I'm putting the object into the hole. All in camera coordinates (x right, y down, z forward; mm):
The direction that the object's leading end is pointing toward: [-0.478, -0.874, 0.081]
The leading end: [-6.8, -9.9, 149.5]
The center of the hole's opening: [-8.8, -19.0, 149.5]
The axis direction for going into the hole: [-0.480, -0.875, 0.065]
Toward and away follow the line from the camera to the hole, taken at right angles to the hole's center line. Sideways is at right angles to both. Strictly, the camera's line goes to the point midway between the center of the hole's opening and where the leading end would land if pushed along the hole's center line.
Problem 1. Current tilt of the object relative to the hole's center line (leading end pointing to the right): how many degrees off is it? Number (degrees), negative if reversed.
0
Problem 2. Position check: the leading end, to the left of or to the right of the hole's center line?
Left
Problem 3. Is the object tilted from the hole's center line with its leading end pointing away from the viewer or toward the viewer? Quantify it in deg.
1° away
